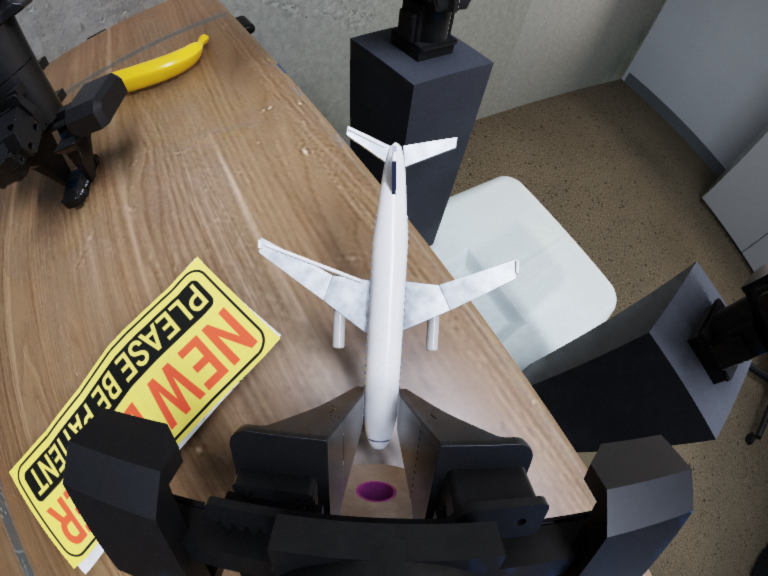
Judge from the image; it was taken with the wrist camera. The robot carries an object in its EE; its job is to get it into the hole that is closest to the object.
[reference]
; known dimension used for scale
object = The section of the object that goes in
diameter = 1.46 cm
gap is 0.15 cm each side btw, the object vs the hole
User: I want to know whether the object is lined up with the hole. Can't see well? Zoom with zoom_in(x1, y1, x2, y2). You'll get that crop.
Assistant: zoom_in(290, 350, 470, 530)
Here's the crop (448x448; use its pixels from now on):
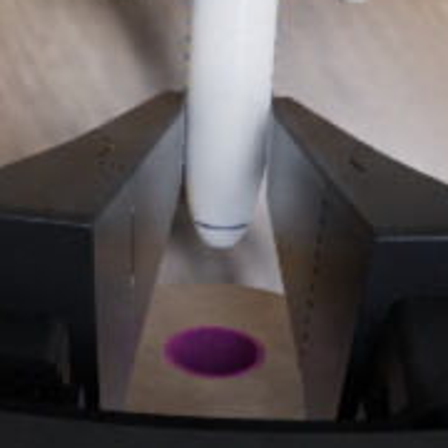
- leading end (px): (219,247)
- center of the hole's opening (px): (214,351)
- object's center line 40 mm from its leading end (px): (228,43)
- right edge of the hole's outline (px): (258,353)
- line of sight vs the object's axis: 66°
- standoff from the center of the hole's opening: 26 mm
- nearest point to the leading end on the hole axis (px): (221,241)
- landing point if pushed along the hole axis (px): (212,358)
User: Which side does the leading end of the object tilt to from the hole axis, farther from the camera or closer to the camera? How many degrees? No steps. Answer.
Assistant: closer, 3°
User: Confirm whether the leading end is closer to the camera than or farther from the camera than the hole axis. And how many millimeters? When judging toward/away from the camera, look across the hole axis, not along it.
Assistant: closer, 3 mm
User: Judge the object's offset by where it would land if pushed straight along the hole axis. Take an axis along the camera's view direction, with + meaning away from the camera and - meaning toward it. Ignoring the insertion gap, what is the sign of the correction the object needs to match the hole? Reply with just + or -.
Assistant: +
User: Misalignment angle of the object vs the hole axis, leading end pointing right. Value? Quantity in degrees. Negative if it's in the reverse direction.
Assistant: 1
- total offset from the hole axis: 3 mm
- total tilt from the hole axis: 3°
